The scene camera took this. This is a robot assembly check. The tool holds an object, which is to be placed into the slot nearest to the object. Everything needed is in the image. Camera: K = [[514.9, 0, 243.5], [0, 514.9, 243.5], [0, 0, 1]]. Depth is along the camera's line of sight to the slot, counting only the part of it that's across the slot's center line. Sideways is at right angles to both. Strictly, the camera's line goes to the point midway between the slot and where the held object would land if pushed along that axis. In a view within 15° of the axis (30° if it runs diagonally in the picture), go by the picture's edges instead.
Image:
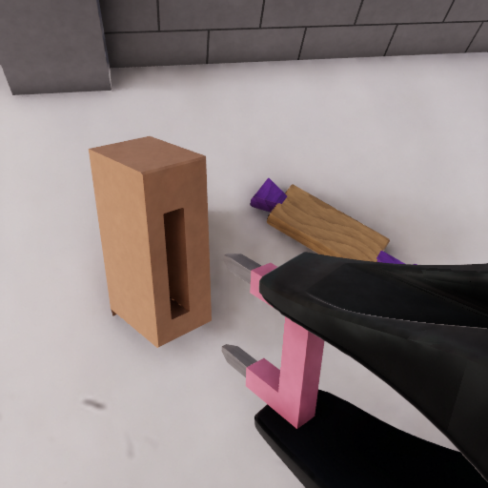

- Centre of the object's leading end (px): x=224, y=304
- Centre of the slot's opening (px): x=177, y=265
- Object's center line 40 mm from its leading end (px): x=313, y=366
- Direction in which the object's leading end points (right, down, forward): [-0.65, -0.36, 0.67]
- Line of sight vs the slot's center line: 43°
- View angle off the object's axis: 50°
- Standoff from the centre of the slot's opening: 0.0290 m
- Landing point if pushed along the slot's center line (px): x=174, y=272
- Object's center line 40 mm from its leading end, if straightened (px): x=315, y=362

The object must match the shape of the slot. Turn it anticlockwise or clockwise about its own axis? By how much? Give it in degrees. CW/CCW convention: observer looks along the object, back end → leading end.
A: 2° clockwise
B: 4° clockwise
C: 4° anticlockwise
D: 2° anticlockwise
D

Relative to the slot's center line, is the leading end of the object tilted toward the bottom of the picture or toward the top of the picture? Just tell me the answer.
Up

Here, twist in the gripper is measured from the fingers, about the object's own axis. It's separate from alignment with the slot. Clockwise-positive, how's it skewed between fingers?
+3°
